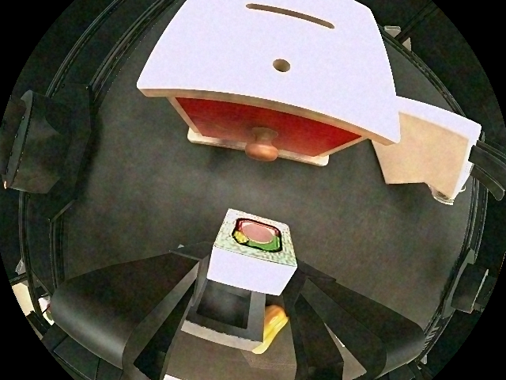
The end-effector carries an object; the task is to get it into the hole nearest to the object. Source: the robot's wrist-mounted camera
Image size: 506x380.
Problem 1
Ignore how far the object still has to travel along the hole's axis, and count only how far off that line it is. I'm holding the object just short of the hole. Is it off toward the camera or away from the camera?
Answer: It's off toward the camera.
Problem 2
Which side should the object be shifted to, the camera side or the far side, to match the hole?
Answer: The far side, 9.5 mm.
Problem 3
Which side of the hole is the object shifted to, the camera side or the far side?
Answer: The camera side, 9.5 mm.
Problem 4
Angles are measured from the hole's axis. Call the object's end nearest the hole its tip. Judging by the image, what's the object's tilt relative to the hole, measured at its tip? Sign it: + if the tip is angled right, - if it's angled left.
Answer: 6°
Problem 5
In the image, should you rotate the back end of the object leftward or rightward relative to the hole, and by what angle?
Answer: Rightward, 6°
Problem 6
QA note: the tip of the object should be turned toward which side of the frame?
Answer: Left
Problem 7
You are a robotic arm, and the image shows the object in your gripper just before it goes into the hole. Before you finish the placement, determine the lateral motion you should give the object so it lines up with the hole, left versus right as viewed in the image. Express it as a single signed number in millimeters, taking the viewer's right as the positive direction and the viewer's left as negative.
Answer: +1.4 mm
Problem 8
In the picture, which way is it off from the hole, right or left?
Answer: left
